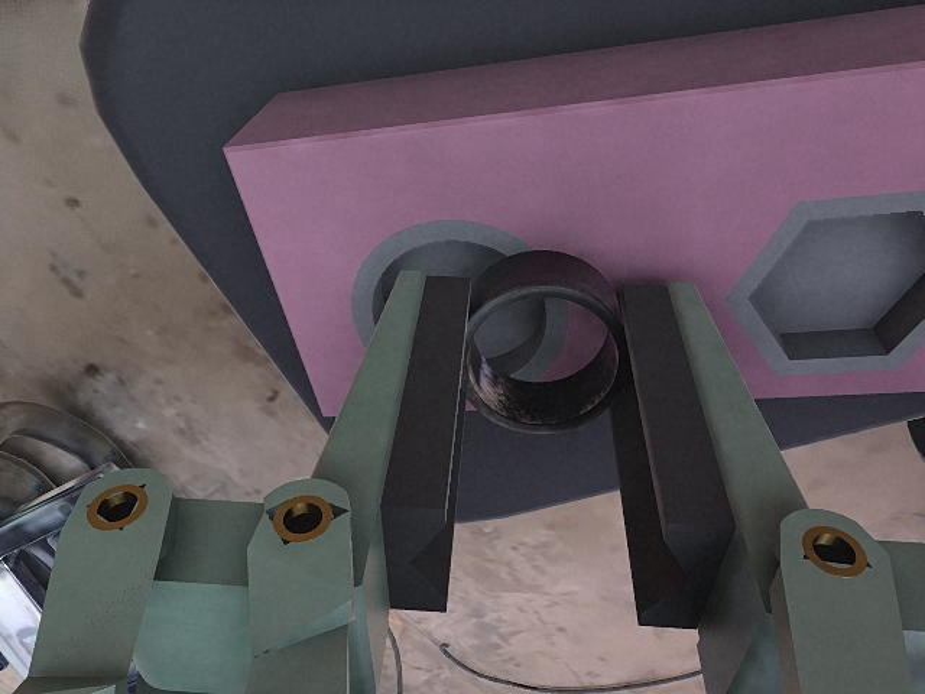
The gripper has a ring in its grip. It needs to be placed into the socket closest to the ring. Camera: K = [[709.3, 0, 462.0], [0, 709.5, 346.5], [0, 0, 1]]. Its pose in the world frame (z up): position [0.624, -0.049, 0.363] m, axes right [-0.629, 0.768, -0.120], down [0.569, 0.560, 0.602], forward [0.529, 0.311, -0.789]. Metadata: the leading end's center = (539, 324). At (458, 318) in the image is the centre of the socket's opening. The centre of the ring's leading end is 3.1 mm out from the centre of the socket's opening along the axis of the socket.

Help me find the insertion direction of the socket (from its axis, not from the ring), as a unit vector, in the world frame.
[0.00, 0.00, -1.00]

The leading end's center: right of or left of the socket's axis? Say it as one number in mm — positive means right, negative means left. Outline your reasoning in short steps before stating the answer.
Leading end at (539, 324), socket at (458, 318)
Gap along the axis ≈ 3.1 mm
Pushed straight in, it lands at (539, 315)
Its miss has a component of 80.4 px right
Scale that way ≈ 5.27 px/mm
Offset = 80.4 / 5.27 = 15.3 mm
=> 15.3

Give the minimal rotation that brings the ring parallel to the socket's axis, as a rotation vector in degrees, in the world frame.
[-2, 8, 0]

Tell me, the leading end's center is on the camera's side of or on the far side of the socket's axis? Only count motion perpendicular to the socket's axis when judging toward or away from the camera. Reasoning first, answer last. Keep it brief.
Leading end at (539, 324), socket at (458, 318)
Gap along the axis ≈ 3.1 mm
Pushed straight in, it lands at (539, 315)
Its miss has a component of 14.3 px towards the camera
Scale that way ≈ 4.32 px/mm
Offset = 14.3 / 4.32 = 3.3 mm
=> camera's side

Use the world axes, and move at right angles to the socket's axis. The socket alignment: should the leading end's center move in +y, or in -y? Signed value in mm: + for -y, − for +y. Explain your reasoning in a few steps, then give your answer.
Move right ≈ -15.3 mm, along [-0.57, 0.82, 0.00]
Move away from the camera ≈ 3.3 mm, along [0.82, 0.57, 0.00]
y: -15.3 × 0.82 + 3.3 × 0.57 = -10.7 mm
=> 10.7

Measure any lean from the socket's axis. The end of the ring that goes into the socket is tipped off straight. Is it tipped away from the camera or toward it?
away
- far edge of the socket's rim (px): (451, 384)
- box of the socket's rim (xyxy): [371, 240, 546, 385]
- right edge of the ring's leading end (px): (618, 333)
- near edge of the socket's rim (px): (465, 241)
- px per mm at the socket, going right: 5.2
